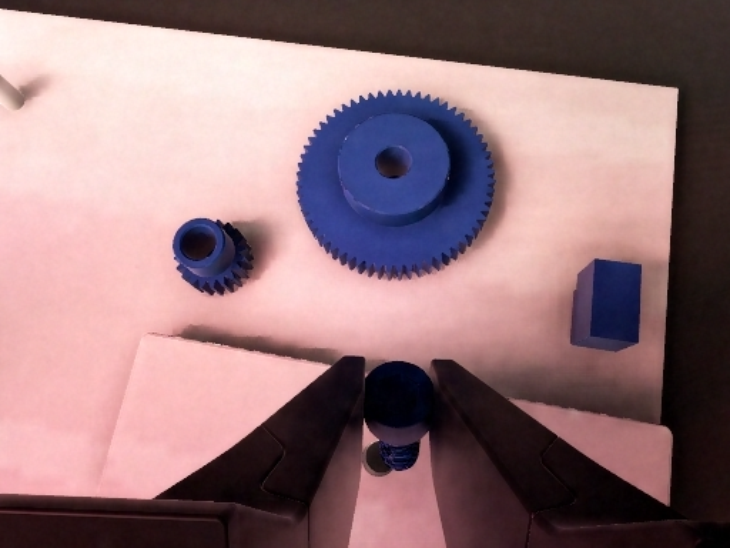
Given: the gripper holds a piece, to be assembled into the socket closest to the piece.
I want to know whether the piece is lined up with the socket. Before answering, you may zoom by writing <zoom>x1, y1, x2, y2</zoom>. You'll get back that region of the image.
<zoom>290, 350, 470, 530</zoom>
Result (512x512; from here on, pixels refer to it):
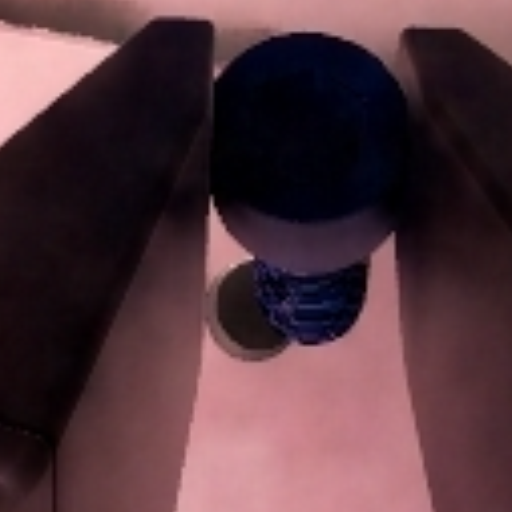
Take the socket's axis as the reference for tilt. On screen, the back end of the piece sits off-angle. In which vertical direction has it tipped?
Up
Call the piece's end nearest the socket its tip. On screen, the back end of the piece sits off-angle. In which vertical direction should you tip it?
Down
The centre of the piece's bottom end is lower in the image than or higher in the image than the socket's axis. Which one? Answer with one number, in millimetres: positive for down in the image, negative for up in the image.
-3
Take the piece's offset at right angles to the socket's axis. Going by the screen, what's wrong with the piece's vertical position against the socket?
It's high
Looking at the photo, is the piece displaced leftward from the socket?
No
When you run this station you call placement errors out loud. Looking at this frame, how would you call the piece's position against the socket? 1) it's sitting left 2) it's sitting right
2
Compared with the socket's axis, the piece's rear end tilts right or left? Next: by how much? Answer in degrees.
1 degree right
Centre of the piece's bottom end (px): (310, 290)
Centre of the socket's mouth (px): (253, 310)
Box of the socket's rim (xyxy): [206, 260, 300, 360]
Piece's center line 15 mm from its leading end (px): (309, 207)
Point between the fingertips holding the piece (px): (285, 98)
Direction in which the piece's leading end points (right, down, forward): [0.05, 0.61, 0.79]
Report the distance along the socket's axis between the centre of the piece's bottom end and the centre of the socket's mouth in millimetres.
Unclear from nearly end-on: about 28 to 45 mm. A look from the side would help.
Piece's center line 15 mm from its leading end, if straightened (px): (307, 297)
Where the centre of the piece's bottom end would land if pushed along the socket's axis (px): (314, 280)
